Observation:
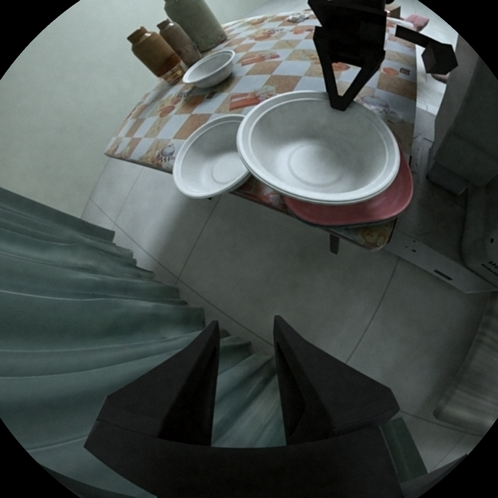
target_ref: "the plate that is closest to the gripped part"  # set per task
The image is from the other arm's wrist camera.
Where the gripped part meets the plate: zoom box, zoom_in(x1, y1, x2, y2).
zoom_in(190, 30, 490, 330)
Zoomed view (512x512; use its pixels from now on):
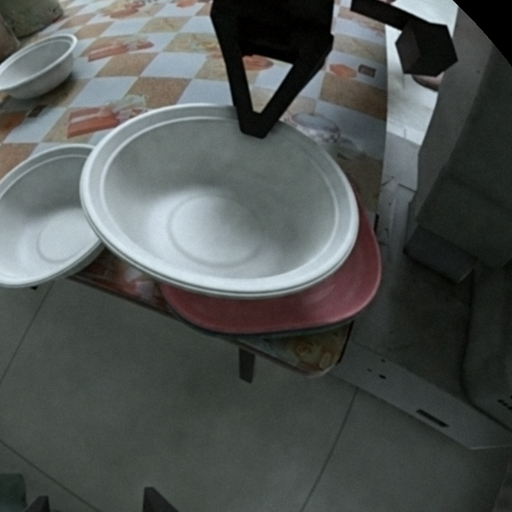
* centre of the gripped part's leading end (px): (217, 227)
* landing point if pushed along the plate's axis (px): (219, 242)
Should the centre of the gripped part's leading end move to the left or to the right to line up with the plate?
right
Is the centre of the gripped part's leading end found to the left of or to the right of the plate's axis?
left
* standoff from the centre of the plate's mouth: 15.5 mm
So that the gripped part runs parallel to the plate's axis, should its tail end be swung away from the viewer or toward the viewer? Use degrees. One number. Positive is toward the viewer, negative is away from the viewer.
5
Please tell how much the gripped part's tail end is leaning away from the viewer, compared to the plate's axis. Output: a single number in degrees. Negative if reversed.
5
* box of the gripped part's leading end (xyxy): [149, 182, 283, 285]
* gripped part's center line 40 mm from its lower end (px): (223, 176)
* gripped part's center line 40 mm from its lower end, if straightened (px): (208, 181)
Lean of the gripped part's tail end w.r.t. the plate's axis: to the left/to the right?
right
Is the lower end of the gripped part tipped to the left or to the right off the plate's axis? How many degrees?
left, 11 deg
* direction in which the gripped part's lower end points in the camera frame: [0.19, 0.29, 0.94]
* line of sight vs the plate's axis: 36 deg
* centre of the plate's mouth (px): (262, 220)
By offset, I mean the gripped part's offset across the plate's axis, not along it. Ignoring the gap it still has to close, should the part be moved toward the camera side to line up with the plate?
No
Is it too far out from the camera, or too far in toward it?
Too far in toward the camera, 16.1 mm.
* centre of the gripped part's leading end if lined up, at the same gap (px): (262, 204)
